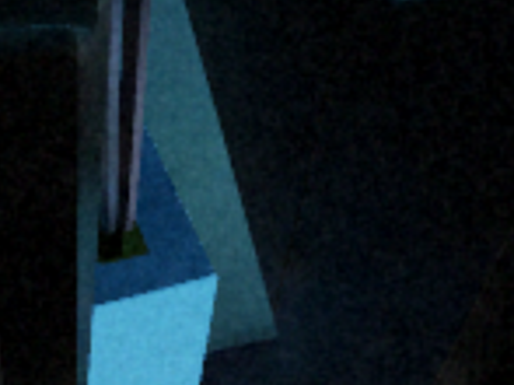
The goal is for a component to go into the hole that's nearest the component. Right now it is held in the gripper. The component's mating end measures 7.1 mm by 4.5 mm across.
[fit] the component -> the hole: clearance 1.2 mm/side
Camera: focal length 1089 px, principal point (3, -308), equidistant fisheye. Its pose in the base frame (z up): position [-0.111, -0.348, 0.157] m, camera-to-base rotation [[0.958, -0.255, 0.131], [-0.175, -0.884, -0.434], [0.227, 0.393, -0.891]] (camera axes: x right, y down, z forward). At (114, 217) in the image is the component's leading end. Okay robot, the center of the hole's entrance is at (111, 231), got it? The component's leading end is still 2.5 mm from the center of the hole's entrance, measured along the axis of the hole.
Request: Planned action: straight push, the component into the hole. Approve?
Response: Not yet. Tilt the component's rear end 4.9° to the far side, pivoting on its leading end. Turn it 4.3° counterclockwise, as seen from its rear end. Then slide it straight in.
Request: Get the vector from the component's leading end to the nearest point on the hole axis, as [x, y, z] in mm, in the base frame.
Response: [-0.5, 0.1, 0.6]
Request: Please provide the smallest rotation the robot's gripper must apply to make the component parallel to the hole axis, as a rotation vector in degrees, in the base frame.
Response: [-5, 1, -1]
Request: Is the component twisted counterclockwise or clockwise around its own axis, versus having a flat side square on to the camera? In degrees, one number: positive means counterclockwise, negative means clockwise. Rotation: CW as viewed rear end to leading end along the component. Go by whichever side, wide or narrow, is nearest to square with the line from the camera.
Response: 15.5
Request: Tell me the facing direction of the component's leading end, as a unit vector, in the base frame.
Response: [-0.11, -0.99, -0.08]
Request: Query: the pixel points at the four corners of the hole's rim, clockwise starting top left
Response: (79, 213), (124, 202), (145, 250), (98, 262)
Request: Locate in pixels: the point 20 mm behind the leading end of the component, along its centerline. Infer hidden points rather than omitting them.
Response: (118, 136)
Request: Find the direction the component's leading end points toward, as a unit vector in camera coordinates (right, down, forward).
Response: [0.04, 0.87, 0.49]
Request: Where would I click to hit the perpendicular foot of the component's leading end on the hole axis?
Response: (112, 221)
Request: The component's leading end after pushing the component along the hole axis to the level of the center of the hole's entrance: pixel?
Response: (114, 227)
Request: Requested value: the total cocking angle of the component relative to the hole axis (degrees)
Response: 4.9°
